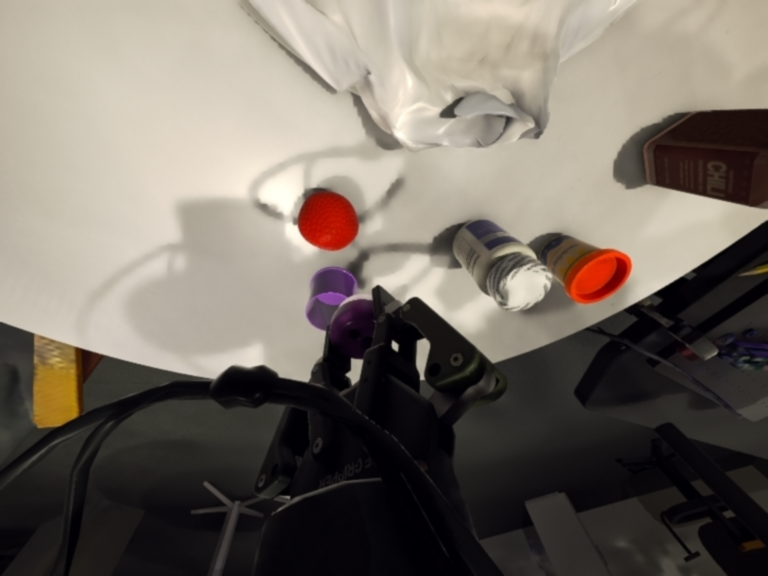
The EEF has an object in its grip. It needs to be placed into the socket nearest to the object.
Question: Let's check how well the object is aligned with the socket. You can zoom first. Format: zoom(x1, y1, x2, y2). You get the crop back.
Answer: zoom(270, 150, 480, 360)
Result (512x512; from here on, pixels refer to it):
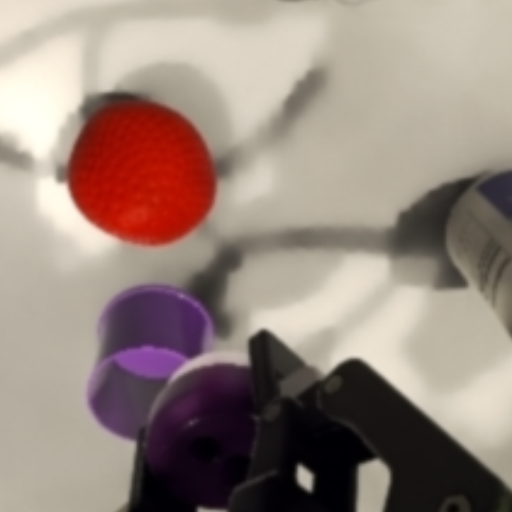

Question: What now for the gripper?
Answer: Swing the object's back end 4 deg right and 4 deg away from the camera, pivoting on its leading end. Move the object 25.7 mm left and 14.6 mm away from the camera. Then slide it straight in.
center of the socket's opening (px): (149, 397)
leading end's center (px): (226, 404)
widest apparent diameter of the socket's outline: 118 px
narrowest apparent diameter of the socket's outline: 90 px
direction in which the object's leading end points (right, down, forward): [-0.05, -0.49, 0.87]
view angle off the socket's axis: 39 deg
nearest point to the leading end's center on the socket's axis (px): (145, 438)
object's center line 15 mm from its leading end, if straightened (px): (228, 436)
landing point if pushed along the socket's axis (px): (224, 366)
